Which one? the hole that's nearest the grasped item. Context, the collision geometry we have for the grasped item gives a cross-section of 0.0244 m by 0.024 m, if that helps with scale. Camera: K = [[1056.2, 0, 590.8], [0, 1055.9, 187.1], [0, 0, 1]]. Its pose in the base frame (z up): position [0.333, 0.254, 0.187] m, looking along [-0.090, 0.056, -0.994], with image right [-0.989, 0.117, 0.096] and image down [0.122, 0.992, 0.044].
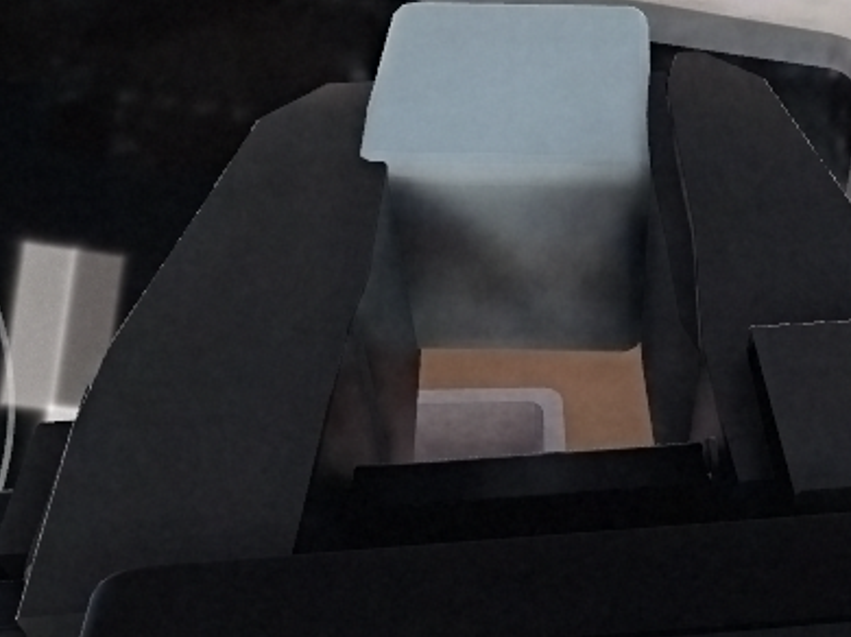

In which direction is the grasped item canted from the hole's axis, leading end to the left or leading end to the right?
right
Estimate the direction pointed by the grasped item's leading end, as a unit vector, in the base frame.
[0.03, 0.75, -0.66]
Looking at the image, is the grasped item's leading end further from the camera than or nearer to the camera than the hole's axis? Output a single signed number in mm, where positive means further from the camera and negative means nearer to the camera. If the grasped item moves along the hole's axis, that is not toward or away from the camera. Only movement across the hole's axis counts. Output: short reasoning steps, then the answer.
Leading end at [522, 263], hole at [427, 485]
Gap along the axis ≈ 31.4 mm
Pushed straight in, it lands at [519, 479]
Its miss has a component of 0.4 px further from the camera
Scale that way ≈ 6.46 px/mm
Offset = 0.4 / 6.46 = 0.1 mm
Final answer: 0.1
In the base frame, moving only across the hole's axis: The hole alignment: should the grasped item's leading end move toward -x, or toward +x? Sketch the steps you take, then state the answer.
Move to the right ≈ -10.8 mm, along [-0.99, 0.10, -0.02]
Move further from the camera ≈ -0.1 mm, along [-0.03, -0.49, -0.87]
x: -10.8 × -0.99 + -0.1 × -0.03 = 10.7 mm
Final answer: +x
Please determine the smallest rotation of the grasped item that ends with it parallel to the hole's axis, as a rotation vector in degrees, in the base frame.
[12, -3, -3]
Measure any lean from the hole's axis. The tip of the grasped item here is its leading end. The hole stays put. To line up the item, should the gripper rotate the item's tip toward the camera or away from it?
Rotate the tip 12° toward the camera.
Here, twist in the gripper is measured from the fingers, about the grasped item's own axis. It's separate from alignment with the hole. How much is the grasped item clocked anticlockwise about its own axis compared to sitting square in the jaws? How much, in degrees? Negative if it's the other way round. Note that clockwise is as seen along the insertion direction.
-6
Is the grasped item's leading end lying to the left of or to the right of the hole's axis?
right
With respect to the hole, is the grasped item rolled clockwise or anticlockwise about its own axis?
clockwise
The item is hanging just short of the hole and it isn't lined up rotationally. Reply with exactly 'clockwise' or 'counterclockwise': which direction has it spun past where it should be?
clockwise
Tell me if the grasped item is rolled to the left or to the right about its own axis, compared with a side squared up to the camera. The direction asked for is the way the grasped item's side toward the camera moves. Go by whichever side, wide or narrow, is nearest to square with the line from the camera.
left
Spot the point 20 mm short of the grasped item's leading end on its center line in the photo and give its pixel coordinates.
[513, 113]
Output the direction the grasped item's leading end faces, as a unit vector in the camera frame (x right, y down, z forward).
[0.00, 0.72, 0.69]
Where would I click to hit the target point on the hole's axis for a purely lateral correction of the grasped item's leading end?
[416, 266]
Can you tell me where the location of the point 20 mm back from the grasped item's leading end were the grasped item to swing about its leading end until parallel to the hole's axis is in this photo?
[524, 87]
